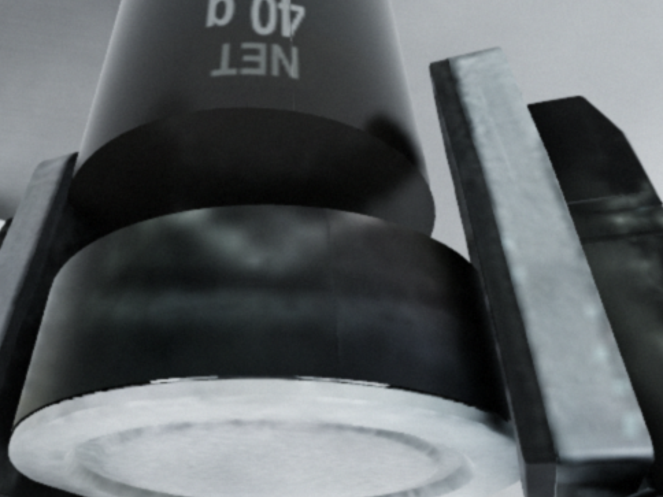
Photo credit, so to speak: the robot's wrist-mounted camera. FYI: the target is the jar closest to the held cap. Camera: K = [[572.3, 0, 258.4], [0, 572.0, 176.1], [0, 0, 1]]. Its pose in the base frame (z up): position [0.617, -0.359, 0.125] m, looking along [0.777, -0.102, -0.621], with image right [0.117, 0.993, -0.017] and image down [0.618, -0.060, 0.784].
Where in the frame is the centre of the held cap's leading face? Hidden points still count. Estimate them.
(268, 329)

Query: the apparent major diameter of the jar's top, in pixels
371 px

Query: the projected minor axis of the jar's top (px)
205 px

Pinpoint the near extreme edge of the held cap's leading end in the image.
(275, 204)

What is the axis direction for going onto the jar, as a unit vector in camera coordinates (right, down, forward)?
[0.02, -0.78, 0.62]

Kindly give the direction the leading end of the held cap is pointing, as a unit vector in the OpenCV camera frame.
[0.02, -0.78, 0.63]

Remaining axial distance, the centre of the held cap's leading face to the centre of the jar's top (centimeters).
1.22 cm

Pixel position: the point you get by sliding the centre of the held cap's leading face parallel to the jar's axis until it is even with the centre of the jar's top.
(269, 223)

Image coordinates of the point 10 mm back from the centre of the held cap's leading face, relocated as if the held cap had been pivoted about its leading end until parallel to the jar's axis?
(267, 442)

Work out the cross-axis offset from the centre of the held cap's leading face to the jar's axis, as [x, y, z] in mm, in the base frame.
[2.3, -2.3, 0.0]

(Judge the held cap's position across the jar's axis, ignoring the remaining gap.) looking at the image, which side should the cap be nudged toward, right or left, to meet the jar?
left

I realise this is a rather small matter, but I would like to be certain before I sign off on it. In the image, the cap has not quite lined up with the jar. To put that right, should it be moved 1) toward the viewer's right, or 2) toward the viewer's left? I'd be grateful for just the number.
2

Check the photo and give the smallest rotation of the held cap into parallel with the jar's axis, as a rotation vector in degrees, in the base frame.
[0, 1, 0]

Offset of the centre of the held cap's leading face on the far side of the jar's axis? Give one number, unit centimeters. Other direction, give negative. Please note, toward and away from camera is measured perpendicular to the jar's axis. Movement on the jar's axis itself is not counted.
-0.25

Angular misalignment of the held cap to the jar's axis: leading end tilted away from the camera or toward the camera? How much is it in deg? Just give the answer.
away, 1°

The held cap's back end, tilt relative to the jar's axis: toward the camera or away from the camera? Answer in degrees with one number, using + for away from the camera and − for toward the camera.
-1
